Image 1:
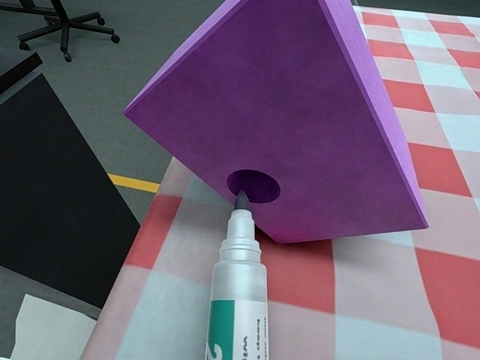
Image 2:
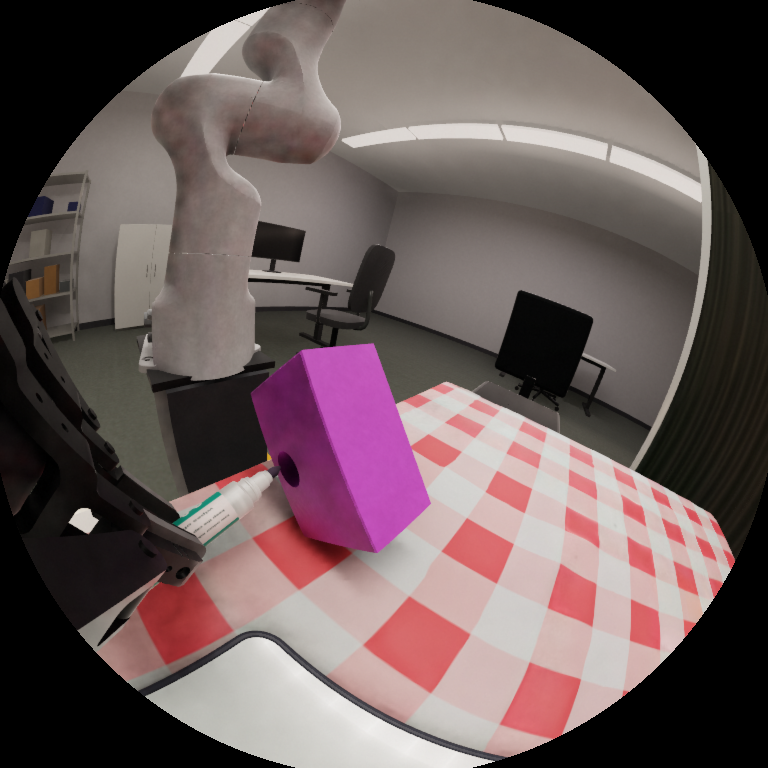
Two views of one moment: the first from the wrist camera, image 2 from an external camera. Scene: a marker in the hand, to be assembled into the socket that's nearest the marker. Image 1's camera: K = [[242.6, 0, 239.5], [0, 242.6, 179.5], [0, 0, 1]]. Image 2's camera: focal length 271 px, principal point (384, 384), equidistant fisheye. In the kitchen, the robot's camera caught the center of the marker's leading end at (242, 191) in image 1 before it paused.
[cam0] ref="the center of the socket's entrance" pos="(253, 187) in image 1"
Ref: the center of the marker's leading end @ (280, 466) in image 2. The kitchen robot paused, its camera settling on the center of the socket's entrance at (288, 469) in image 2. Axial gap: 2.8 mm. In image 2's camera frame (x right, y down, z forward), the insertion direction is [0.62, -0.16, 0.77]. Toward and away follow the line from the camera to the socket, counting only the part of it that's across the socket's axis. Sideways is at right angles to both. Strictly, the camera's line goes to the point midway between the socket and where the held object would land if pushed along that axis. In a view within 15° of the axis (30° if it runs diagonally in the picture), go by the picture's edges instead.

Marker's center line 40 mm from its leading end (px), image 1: (238, 318)
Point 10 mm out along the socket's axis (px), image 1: (247, 210)
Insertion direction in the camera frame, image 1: [0.24, -0.77, 0.59]
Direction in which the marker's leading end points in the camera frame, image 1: [0.03, -0.86, 0.51]
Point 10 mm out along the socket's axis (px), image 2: (272, 476)
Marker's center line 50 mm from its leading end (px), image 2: (205, 523)
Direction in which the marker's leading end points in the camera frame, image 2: [0.47, -0.34, 0.81]
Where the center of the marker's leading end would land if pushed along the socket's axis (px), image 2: (284, 465)
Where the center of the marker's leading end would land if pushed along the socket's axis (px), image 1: (243, 185)
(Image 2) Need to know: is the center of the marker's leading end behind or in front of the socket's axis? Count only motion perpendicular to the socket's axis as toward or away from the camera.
Behind
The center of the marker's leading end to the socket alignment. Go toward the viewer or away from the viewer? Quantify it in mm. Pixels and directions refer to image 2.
Toward, 2.0 mm
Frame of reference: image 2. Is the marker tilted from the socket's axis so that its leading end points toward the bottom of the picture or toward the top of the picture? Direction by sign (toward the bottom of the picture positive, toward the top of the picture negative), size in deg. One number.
-13
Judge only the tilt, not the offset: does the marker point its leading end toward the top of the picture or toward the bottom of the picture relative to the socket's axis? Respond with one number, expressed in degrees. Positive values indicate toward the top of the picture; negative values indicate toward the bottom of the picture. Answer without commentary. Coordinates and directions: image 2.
+13
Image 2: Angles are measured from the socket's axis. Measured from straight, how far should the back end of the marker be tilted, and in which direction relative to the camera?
3°, away from the camera
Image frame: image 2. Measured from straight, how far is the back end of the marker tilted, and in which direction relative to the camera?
3°, toward the camera
